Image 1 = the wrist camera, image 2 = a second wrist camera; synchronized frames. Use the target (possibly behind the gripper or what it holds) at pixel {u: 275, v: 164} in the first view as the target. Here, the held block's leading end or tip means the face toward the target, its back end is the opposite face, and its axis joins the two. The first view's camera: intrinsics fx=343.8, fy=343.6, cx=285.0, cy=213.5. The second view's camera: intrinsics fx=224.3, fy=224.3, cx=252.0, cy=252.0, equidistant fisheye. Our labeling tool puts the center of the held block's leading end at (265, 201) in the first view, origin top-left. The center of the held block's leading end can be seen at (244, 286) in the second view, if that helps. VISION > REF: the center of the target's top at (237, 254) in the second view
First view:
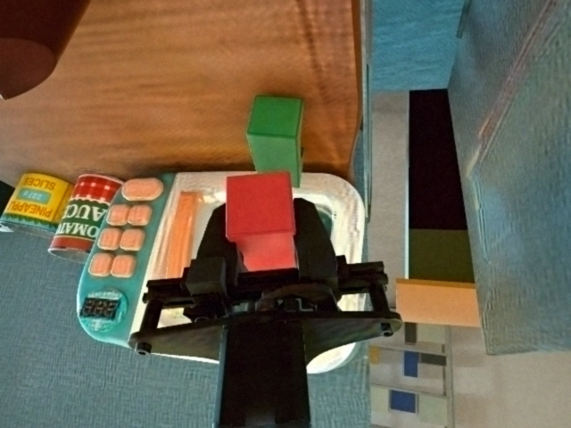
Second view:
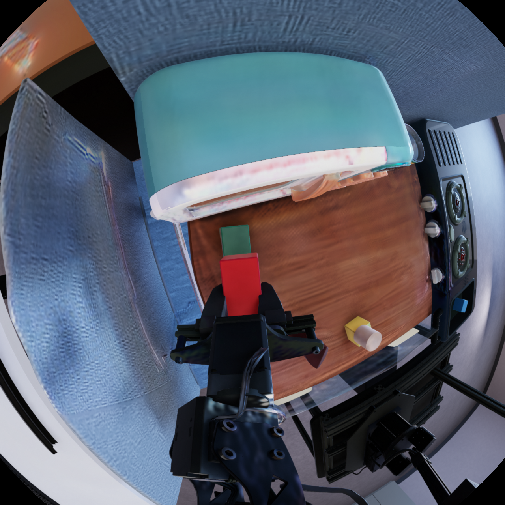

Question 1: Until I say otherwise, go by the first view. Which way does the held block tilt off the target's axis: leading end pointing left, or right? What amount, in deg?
12.2° left
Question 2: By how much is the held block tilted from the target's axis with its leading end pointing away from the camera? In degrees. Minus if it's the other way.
2.1
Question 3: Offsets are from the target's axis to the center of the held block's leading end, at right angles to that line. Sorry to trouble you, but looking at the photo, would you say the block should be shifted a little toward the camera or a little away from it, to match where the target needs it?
away
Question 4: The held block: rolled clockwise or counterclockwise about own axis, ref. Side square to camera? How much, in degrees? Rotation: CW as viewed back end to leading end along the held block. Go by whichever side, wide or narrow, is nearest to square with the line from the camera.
5.3° counterclockwise
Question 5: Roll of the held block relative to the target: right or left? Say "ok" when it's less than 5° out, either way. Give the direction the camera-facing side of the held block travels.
ok
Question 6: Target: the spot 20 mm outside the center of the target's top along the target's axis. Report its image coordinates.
(270, 191)
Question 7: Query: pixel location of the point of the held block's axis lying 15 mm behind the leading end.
(266, 227)
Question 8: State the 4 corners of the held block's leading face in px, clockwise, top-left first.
(225, 175), (290, 169), (294, 220), (247, 224)
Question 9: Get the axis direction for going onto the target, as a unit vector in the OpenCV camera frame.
[0.14, -0.91, 0.39]
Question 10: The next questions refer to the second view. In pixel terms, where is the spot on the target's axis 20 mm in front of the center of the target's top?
(240, 256)
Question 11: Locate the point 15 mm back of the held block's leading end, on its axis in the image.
(243, 291)
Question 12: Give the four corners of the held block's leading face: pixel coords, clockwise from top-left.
(223, 255), (257, 252), (263, 315), (231, 318)
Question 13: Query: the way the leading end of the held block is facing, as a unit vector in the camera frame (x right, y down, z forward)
[0.00, -0.11, 0.99]
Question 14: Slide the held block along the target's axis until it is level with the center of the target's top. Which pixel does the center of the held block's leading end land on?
(237, 278)
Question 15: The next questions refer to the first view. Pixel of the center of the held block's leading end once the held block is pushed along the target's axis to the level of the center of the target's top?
(276, 141)
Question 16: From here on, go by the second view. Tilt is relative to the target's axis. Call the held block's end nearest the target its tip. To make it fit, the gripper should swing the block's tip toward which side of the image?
Left
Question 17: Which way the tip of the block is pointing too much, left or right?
It points too much to the right.
